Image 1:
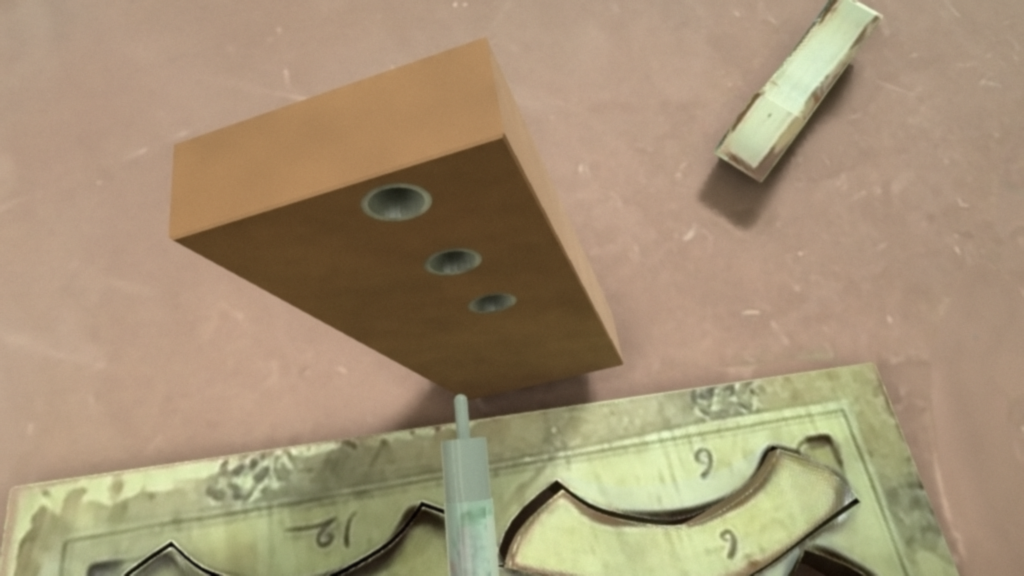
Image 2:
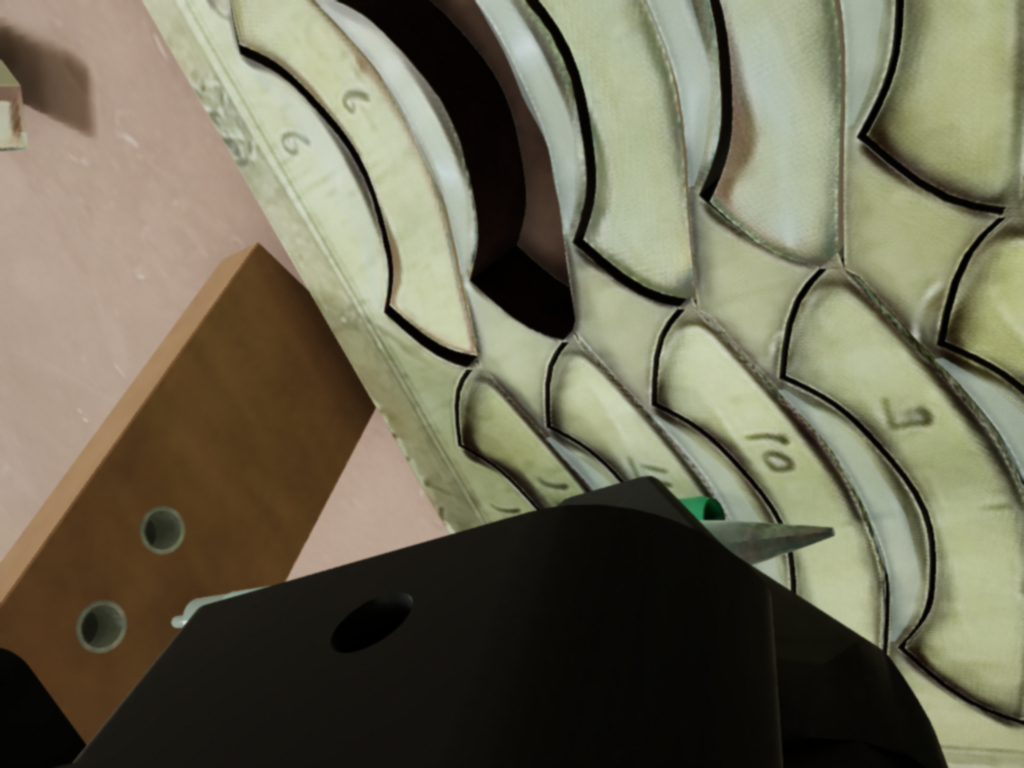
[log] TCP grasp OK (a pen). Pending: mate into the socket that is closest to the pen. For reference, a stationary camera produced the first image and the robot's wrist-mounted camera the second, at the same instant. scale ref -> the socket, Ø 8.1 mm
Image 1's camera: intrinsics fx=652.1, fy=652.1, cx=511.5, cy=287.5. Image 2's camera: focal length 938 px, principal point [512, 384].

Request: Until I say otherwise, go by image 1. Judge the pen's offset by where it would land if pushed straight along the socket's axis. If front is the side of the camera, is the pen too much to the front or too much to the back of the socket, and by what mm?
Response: Too much to the back, 2 mm.

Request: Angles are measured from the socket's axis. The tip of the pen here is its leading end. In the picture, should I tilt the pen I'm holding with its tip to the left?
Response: Yes

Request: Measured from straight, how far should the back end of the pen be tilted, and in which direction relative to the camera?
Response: 8.9°, toward the camera

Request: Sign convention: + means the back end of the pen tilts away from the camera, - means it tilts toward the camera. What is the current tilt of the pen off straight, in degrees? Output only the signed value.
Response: +8.9

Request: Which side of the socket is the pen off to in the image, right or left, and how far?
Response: Left, 2 mm

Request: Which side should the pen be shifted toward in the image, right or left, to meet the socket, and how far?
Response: Right, 2 mm
